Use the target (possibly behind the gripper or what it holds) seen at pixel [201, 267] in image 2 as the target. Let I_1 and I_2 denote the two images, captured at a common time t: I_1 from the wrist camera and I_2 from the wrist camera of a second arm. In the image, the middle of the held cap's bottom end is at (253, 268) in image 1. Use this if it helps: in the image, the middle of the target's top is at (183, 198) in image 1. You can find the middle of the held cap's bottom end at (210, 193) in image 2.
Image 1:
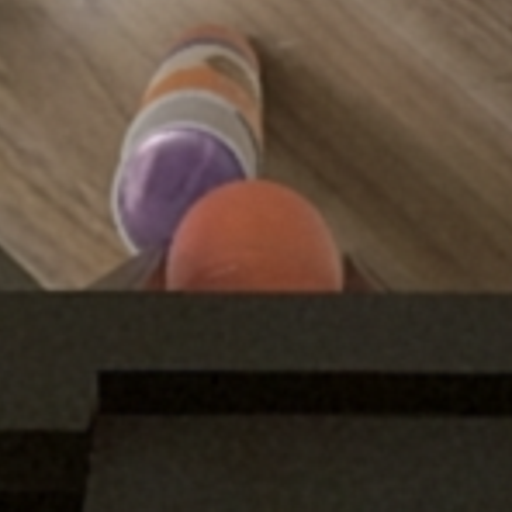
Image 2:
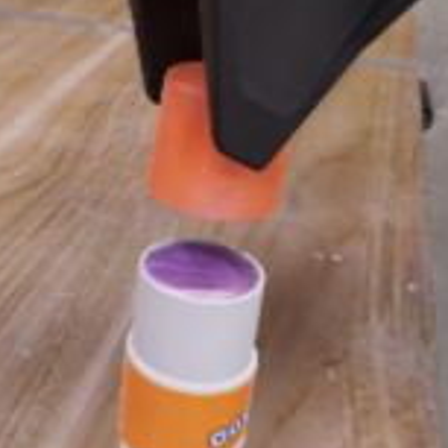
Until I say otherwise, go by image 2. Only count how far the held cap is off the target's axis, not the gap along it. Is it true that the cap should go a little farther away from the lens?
No

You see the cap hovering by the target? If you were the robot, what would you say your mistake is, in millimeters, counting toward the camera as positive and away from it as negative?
-13.9 mm

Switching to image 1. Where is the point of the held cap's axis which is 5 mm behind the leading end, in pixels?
(253, 284)

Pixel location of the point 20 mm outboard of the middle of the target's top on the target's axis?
(173, 243)

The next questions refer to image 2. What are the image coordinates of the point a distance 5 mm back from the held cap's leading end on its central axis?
(215, 171)

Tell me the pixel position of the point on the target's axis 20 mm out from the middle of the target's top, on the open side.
(213, 175)

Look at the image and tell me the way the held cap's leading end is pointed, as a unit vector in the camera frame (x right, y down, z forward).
[-0.12, 0.93, 0.35]

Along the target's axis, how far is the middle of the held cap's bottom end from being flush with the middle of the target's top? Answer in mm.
9.8 mm

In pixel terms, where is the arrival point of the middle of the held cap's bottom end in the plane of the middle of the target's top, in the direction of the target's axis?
(205, 235)

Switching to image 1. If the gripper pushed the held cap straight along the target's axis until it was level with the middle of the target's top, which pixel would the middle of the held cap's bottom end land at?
(253, 244)
